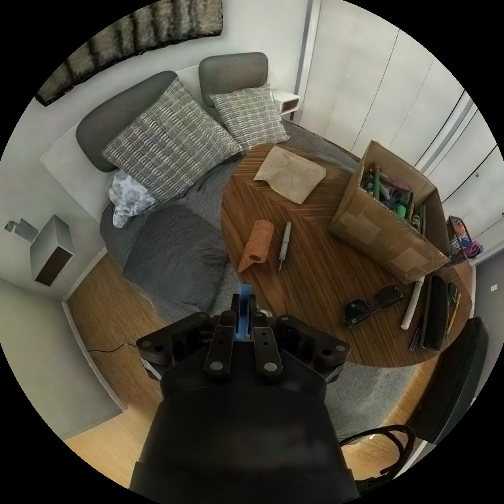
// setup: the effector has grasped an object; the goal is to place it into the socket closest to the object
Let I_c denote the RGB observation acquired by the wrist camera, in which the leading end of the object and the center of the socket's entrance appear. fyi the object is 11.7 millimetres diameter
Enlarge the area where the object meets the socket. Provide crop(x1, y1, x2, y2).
crop(200, 240, 300, 340)
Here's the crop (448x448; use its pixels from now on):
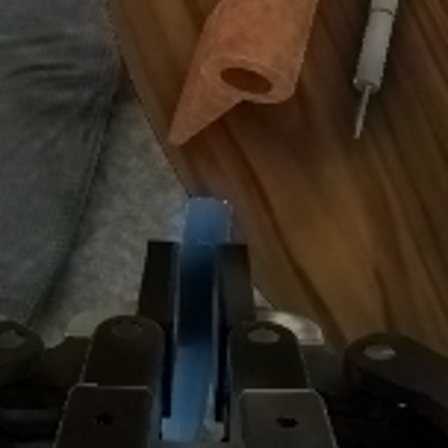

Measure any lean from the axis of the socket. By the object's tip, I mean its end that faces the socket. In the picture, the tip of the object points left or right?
left

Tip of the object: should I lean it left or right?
Right.
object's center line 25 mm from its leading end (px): [196, 310]
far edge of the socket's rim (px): [243, 91]
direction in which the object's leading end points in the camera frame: [0.11, -0.92, 0.38]
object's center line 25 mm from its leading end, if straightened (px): [179, 306]
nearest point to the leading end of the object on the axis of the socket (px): [210, 203]
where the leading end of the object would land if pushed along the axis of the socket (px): [245, 80]
